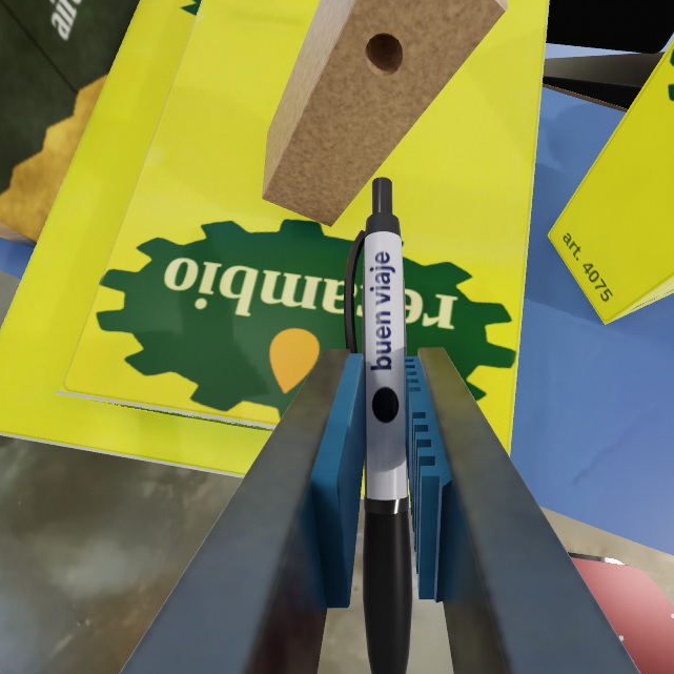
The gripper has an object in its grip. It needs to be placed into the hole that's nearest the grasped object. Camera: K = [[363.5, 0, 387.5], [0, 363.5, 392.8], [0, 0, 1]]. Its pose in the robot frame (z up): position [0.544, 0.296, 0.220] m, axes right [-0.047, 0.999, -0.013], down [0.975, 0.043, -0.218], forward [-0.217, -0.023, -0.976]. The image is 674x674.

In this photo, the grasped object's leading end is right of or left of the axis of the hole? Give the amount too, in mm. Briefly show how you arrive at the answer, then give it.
Leading end at (382, 183), hole at (383, 55)
Gap along the axis ≈ 28.8 mm
Pushed straight in, it lands at (382, 92)
Its miss has a component of 1.6 px left
Scale that way ≈ 3.89 px/mm
Offset = 1.6 / 3.89 = 0.4 mm
Answer: 0.4 mm left
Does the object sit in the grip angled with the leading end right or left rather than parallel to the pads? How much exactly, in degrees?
0°
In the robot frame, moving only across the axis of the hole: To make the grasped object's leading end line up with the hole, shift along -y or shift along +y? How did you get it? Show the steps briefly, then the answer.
Move right ≈ 0.4 mm, along [-0.05, 1.00, -0.03]
Move farther from the camera ≈ -8.8 mm, along [0.00, -0.03, -1.00]
y: 0.4 × 1.0 + -8.8 × -0.03 = 0.7 mm
Answer: +y
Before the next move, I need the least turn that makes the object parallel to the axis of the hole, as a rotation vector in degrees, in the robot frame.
[0, -8, -1]
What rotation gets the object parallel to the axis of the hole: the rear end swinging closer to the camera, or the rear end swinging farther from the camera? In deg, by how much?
8° closer
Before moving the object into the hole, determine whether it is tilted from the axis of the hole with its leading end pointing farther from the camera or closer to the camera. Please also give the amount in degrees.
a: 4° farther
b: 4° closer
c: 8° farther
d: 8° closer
d
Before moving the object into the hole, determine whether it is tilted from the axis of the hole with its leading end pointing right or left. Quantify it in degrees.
1° left
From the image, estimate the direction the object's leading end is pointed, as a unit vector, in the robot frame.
[-0.99, -0.06, 0.14]
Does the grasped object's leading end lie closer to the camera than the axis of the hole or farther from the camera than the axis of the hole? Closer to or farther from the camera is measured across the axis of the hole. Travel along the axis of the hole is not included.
farther
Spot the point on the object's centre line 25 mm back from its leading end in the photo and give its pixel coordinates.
(383, 280)
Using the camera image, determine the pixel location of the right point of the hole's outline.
(403, 56)
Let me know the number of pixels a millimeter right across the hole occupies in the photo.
4.1
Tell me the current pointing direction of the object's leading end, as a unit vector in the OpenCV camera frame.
[-0.01, -1.00, 0.08]
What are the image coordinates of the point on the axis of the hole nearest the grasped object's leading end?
(383, 153)
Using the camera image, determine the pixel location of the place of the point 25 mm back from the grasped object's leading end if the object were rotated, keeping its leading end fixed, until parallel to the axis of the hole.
(381, 273)
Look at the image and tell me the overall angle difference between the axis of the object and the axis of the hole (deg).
8
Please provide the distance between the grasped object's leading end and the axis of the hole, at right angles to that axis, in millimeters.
8.8
